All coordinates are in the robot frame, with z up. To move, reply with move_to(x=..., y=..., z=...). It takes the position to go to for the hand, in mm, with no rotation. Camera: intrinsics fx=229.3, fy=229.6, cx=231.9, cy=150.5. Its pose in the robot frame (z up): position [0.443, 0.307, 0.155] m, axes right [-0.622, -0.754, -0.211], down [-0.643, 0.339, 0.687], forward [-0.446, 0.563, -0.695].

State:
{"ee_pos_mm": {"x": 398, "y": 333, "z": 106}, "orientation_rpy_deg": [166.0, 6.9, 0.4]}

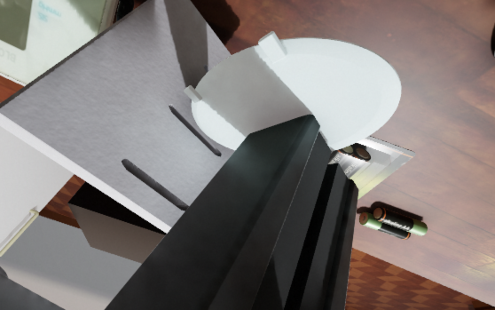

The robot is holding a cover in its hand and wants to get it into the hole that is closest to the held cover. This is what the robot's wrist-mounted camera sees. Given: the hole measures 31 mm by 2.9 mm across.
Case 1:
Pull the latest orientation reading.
[166.0, 6.9, 0.4]
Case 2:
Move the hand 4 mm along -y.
move_to(x=398, y=329, z=106)
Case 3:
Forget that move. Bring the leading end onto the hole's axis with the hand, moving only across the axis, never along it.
move_to(x=400, y=334, z=108)
